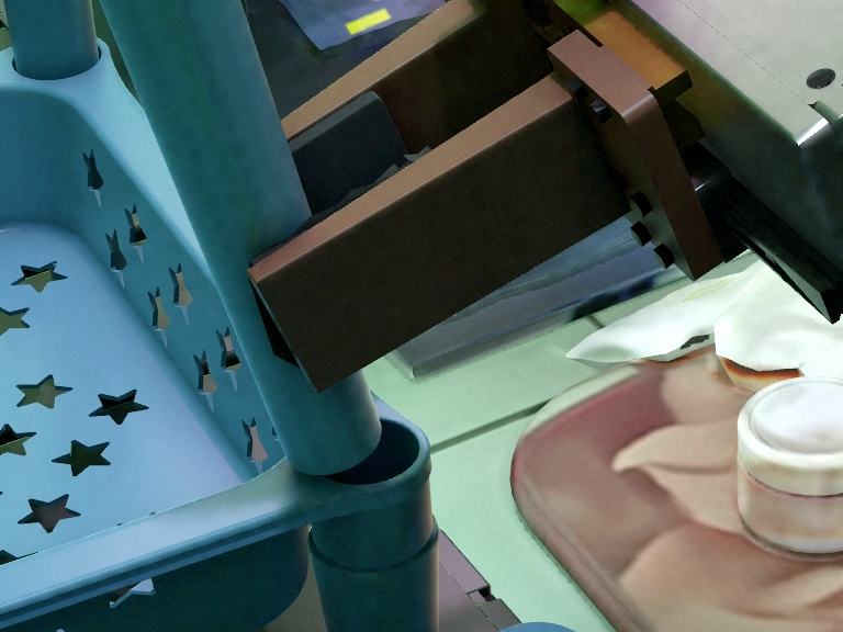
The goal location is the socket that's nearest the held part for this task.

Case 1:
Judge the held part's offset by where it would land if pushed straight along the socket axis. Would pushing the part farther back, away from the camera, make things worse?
No

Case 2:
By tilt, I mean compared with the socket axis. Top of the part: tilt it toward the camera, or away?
Away

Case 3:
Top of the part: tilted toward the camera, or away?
Toward

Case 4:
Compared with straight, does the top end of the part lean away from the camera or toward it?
toward

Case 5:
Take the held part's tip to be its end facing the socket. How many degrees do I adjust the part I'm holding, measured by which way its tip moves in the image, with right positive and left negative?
-11°

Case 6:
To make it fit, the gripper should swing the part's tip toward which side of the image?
Left

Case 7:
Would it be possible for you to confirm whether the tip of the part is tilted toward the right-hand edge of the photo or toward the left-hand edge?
It is tilted toward the right-hand edge.

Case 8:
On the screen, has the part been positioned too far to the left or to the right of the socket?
It has been positioned too far to the left.

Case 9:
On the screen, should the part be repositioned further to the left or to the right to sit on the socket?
It should be repositioned further to the right.

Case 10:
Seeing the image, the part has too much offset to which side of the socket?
The left
